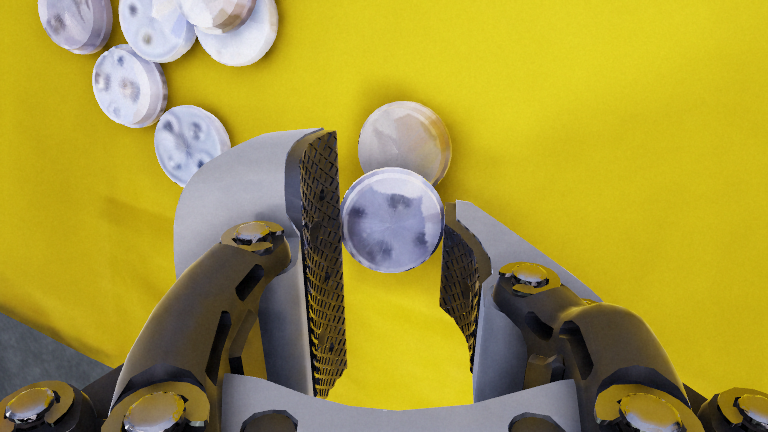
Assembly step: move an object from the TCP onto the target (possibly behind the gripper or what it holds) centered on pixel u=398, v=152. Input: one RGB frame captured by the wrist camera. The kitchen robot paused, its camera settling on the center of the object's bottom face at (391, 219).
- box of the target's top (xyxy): [357, 108, 440, 195]
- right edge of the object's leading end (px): (443, 219)
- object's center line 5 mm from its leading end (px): (392, 224)
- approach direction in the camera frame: [0.35, -0.26, 0.90]
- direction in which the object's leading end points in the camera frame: [-0.02, -0.23, 0.97]
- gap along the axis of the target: 13.1 mm
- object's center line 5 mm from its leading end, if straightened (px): (384, 224)
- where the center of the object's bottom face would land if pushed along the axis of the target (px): (407, 206)
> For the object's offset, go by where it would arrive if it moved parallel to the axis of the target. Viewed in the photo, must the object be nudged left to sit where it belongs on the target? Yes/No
Yes
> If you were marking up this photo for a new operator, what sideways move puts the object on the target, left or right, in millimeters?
Left, 2.9 mm
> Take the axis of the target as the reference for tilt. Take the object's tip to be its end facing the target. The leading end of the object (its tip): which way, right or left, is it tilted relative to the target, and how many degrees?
Left, 22°
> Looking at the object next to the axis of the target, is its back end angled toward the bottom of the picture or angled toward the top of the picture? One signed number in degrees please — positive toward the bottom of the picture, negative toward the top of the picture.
-3
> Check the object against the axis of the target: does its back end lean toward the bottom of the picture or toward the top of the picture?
up
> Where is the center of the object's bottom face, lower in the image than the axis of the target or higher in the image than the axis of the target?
lower
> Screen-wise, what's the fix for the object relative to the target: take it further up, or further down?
Take it further up on the screen.
